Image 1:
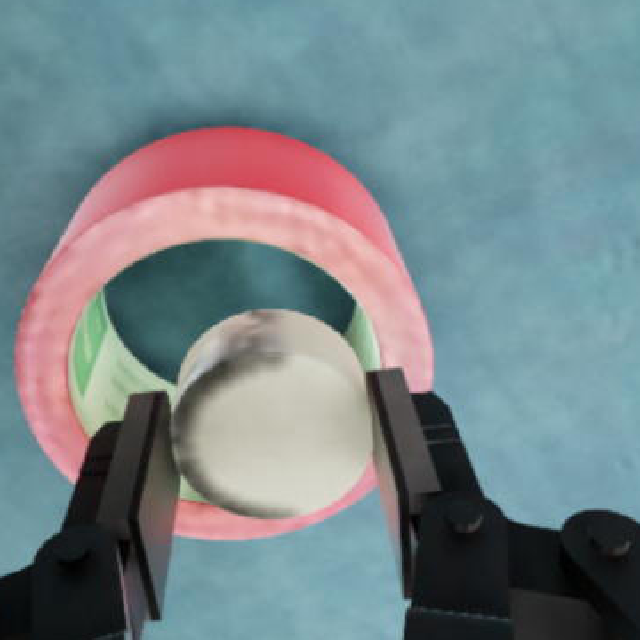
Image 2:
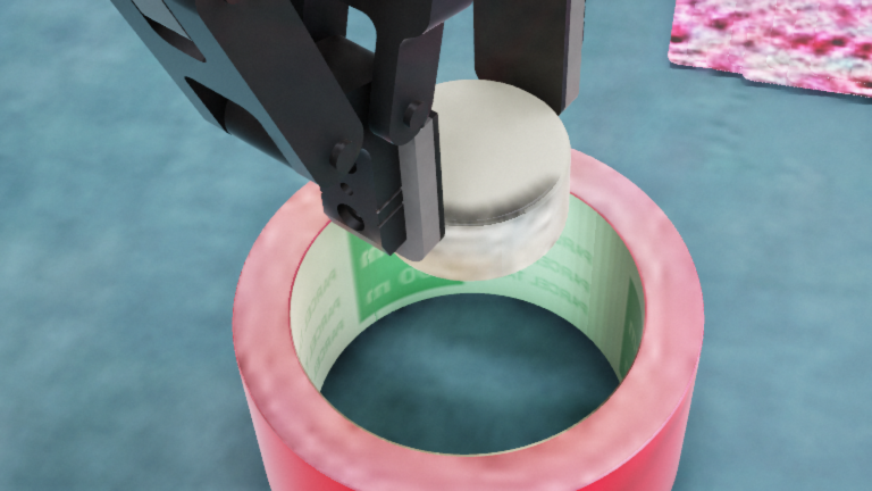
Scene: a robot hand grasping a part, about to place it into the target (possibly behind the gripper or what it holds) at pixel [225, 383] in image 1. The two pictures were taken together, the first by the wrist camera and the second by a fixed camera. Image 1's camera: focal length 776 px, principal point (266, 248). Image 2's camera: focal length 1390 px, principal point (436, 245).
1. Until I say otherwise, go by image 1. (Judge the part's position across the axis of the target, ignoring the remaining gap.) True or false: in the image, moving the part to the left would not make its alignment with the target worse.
True

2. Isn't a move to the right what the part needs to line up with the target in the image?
No

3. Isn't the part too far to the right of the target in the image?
Yes

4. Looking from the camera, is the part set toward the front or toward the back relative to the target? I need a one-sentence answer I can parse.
It is set toward the front.

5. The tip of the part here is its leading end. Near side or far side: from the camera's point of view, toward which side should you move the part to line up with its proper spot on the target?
Far side

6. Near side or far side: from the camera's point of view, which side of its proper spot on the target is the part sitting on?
Near side
